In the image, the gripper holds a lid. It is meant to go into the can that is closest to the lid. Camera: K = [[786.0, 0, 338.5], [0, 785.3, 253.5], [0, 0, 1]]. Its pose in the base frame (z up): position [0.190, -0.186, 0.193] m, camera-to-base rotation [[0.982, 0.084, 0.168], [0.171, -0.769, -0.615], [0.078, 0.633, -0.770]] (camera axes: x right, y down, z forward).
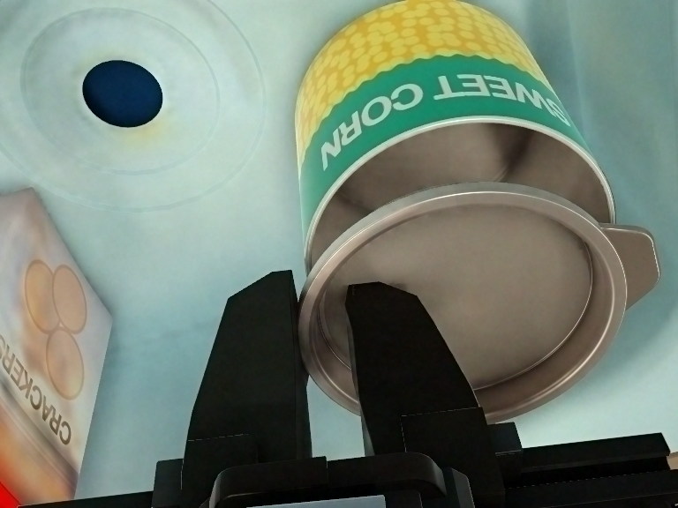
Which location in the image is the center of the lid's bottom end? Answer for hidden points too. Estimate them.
[453, 296]
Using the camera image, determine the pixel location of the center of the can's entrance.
[460, 254]
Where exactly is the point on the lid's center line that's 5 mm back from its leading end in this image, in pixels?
[458, 313]
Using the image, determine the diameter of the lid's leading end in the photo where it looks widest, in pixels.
282
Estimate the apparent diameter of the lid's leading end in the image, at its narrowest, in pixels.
202
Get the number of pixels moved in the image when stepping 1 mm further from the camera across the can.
3.9
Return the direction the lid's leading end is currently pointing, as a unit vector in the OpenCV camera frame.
[-0.07, -0.63, 0.78]
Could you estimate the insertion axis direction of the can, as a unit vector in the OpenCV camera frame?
[-0.08, -0.63, 0.77]
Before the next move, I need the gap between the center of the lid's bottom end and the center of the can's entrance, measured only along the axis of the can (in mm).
2.7
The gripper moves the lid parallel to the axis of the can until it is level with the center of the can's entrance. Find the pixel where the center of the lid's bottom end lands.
[450, 286]
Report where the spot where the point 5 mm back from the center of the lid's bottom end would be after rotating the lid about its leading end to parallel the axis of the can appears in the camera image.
[458, 313]
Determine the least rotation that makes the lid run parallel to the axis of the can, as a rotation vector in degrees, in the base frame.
[0, 1, 0]
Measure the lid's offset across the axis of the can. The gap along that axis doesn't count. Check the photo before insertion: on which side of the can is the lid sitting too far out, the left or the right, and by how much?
The left, 3.5 mm
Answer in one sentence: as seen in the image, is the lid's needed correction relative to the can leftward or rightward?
Its needed correction is rightward.
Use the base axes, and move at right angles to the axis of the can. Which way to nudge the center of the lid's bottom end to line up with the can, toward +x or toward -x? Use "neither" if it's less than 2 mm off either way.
neither
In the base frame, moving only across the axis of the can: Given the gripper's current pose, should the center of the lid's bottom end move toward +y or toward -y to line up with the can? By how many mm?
8.4 mm +y
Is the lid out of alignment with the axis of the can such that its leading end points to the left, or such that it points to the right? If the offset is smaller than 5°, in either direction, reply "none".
none
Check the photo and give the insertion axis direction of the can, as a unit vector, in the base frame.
[0.00, 0.00, -1.00]
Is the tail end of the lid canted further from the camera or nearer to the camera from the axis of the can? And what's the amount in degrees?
1° nearer
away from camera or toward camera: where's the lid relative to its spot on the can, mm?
away from camera, 7.6 mm
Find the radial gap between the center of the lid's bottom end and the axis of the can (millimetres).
8.4
